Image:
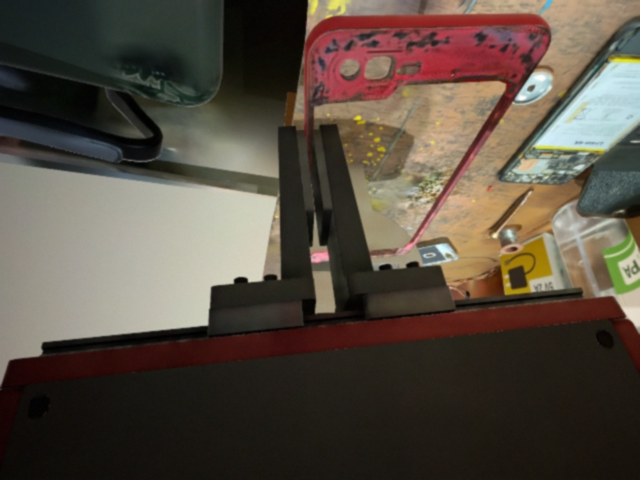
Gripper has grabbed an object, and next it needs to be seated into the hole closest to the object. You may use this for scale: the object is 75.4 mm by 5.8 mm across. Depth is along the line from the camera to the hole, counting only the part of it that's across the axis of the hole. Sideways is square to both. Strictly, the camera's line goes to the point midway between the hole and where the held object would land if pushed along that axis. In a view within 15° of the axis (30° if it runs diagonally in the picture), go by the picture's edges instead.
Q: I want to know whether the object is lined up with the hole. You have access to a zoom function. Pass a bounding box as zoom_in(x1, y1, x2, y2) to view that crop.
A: zoom_in(210, 0, 590, 380)
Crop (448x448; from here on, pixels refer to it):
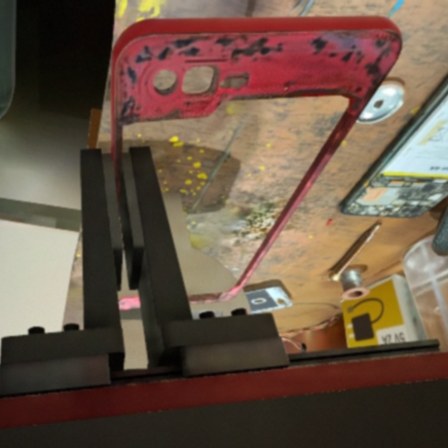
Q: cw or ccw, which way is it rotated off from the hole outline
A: ccw
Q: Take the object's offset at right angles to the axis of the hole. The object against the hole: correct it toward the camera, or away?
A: away
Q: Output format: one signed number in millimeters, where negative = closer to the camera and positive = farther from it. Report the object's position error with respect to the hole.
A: -8.2
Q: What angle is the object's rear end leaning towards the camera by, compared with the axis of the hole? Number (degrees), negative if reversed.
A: -2
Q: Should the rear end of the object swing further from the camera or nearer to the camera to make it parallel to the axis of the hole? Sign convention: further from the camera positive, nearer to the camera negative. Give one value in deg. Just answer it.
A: -2
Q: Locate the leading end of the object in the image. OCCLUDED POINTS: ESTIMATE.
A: [173, 302]
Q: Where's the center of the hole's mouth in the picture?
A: [168, 315]
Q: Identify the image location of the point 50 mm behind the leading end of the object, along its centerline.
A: [188, 258]
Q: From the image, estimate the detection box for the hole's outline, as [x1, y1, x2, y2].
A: [112, 307, 224, 323]
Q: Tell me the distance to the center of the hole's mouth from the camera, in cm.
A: 27.1 cm
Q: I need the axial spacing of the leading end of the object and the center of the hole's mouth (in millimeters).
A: 41.8 mm
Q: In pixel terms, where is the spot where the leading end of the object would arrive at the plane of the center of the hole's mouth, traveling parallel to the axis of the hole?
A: [164, 325]
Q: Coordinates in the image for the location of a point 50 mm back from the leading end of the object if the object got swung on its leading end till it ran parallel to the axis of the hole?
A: [187, 261]
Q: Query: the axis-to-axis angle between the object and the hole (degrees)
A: 2°
